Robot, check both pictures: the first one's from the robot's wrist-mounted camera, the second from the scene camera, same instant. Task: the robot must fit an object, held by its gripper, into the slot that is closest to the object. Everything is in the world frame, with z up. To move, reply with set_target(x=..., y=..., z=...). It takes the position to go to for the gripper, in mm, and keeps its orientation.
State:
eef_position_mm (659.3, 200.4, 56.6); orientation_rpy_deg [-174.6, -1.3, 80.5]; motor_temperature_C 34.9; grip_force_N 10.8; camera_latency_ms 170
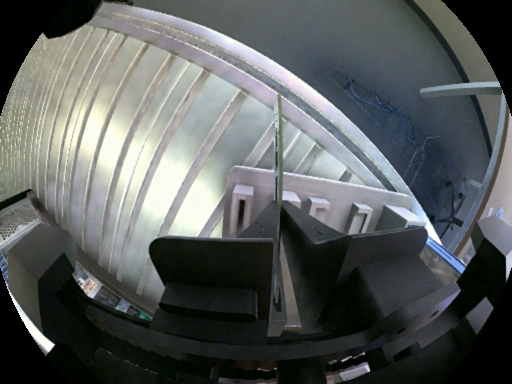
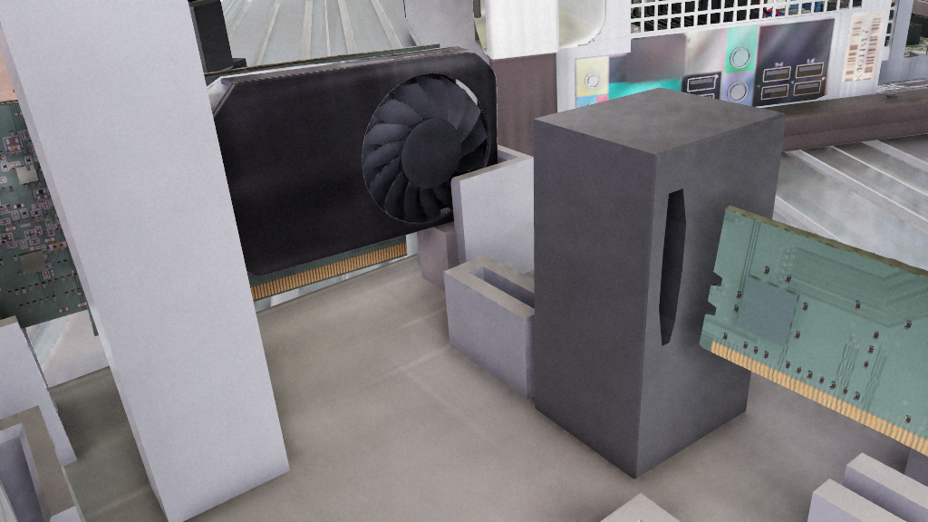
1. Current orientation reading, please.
[-174.6, -1.3, 80.5]
